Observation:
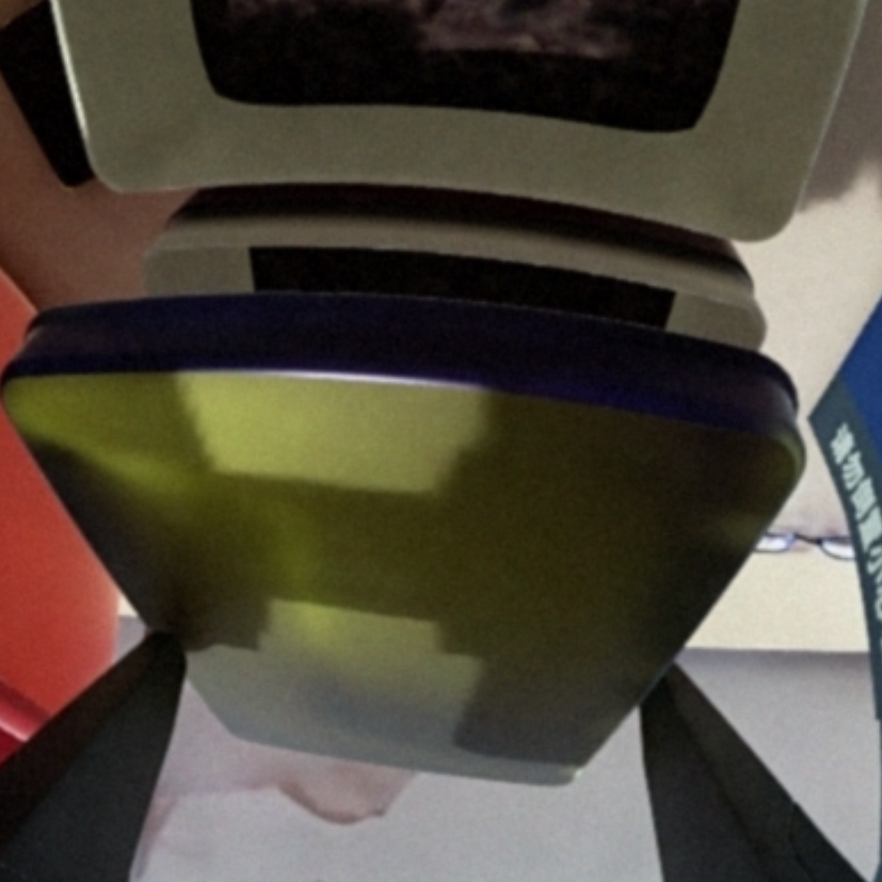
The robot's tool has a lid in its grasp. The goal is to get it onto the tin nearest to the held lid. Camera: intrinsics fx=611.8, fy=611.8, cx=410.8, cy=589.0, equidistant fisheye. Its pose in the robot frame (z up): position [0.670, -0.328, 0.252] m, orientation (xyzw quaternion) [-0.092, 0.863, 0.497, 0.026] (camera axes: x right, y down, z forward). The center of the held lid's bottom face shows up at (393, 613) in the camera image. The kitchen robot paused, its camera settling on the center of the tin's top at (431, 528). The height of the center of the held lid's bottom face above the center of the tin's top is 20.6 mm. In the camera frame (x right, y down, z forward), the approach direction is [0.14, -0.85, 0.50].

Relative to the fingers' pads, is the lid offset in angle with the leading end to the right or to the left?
right

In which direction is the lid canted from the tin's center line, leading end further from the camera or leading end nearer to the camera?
further

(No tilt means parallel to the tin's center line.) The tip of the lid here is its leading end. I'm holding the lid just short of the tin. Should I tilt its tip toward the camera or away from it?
Toward the camera.

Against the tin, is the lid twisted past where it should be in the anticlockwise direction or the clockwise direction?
anticlockwise

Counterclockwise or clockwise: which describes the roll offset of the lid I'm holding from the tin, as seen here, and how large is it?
Counterclockwise, 2°.

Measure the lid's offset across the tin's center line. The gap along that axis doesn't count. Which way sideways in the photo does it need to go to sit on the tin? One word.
right

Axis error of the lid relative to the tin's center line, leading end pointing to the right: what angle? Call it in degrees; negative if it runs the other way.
1

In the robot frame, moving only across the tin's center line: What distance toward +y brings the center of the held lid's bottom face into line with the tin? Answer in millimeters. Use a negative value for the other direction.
0.8

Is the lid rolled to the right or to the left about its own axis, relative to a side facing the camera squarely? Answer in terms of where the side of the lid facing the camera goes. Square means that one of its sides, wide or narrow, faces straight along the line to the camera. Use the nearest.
left

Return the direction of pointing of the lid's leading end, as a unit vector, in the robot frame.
[-0.02, 0.03, -1.00]

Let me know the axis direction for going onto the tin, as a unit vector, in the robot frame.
[0.00, 0.00, -1.00]
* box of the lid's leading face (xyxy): [12, 306, 818, 753]
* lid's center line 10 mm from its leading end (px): (383, 663)
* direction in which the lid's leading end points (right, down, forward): [0.16, -0.83, 0.53]
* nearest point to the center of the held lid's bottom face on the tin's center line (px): (417, 620)
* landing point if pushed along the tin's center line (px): (409, 522)
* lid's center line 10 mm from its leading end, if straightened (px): (385, 664)
